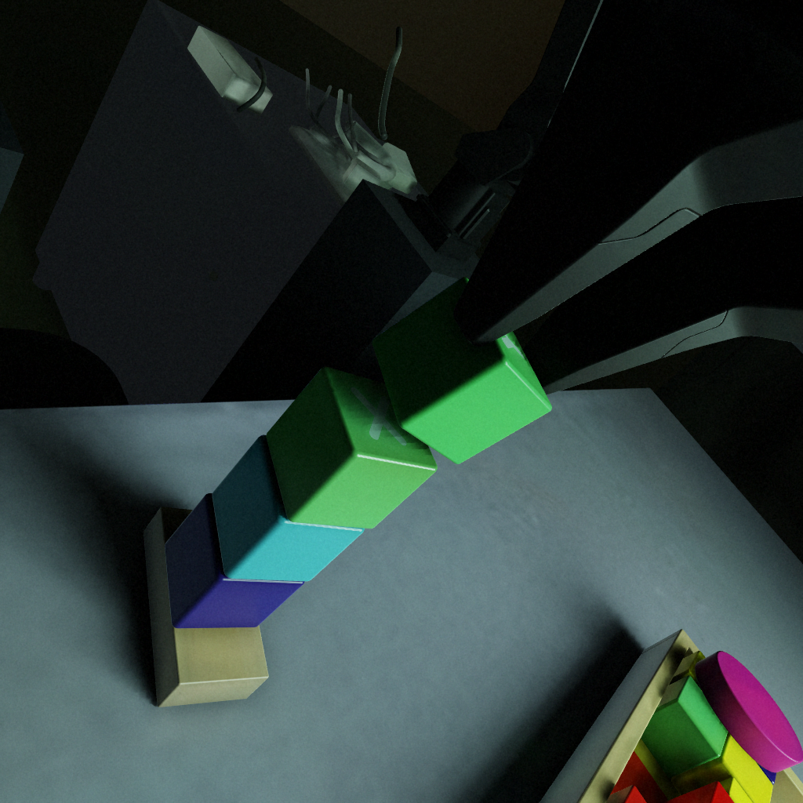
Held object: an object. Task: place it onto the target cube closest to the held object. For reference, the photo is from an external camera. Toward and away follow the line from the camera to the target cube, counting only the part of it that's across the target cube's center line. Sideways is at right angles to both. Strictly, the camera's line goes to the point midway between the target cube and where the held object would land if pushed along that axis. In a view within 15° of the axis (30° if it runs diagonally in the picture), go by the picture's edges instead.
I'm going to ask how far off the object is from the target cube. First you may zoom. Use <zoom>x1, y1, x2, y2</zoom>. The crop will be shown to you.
<zoom>270, 230, 540, 500</zoom>
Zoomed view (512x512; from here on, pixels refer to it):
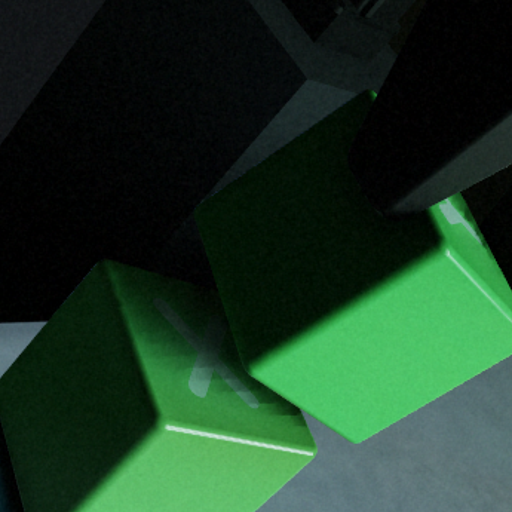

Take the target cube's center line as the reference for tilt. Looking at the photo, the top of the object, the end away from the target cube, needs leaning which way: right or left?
left

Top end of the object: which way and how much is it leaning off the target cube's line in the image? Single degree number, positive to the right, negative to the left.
12.6°

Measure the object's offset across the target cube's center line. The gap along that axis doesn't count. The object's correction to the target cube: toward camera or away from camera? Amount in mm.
Toward camera, 6.0 mm.

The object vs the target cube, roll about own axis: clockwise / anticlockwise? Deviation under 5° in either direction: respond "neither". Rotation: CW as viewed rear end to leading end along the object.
neither

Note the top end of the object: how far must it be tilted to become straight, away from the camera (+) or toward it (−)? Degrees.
-9.7°

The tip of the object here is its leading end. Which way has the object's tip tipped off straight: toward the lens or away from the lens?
Toward the lens, by 9.7°.

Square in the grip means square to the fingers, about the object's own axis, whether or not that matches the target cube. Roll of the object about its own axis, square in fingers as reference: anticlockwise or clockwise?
clockwise
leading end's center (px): [273, 329]
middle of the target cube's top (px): [212, 354]
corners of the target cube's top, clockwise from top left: [98, 251], [254, 297], [325, 455], [160, 424]
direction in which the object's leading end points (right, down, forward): [-0.80, 0.51, 0.31]
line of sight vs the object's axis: 72.7°
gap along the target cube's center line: 6.0 mm
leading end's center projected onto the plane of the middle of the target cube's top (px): [246, 356]
